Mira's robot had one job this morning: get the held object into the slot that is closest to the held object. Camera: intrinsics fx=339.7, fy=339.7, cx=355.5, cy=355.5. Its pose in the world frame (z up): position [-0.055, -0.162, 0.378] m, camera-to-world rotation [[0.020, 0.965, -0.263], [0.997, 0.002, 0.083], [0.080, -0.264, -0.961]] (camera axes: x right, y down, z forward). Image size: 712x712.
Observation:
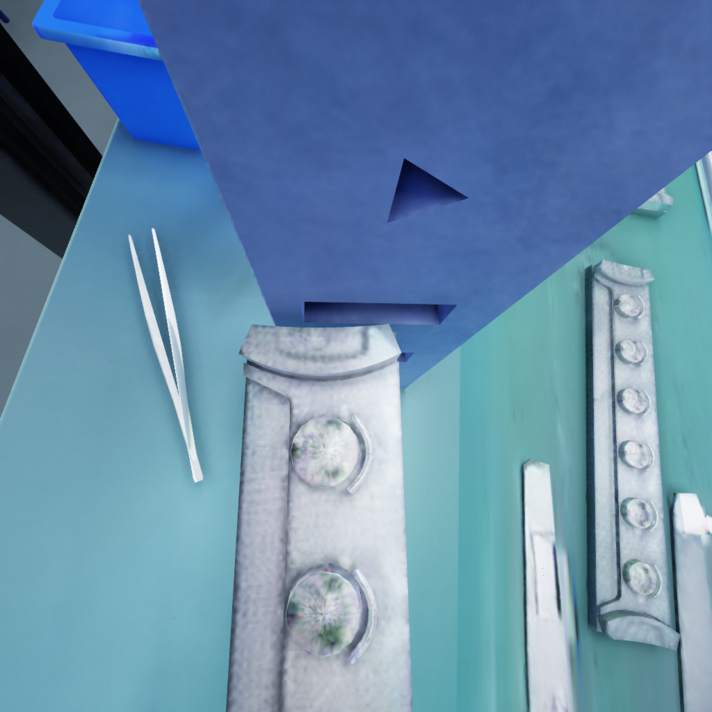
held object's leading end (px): [322, 332]

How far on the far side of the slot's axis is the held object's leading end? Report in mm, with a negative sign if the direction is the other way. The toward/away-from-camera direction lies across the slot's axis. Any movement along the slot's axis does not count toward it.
-0.9
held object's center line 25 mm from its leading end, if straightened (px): [321, 428]

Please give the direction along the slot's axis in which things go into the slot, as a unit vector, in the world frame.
[-1.00, 0.01, 0.00]

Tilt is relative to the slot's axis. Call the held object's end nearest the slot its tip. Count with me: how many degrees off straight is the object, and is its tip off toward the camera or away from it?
2.8 degrees, toward the camera.

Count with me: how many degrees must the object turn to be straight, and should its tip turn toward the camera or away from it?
2.8 degrees, away from the camera.

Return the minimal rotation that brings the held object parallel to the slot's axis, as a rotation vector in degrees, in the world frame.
[0, -3, 0]

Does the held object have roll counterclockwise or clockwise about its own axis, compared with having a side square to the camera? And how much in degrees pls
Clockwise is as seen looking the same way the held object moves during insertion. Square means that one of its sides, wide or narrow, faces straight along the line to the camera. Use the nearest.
4.0 degrees counterclockwise

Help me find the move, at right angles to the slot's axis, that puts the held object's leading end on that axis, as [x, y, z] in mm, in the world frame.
[0.1, 14.4, 0.0]

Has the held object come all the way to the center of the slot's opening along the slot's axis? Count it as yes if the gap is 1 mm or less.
no
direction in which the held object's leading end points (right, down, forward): [-0.01, -0.98, 0.22]
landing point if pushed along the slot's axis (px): [322, 313]

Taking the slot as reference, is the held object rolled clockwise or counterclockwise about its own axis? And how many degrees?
3.2 degrees counterclockwise

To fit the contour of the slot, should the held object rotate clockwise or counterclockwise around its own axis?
clockwise

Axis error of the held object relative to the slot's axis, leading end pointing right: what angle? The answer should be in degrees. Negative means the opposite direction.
0.1
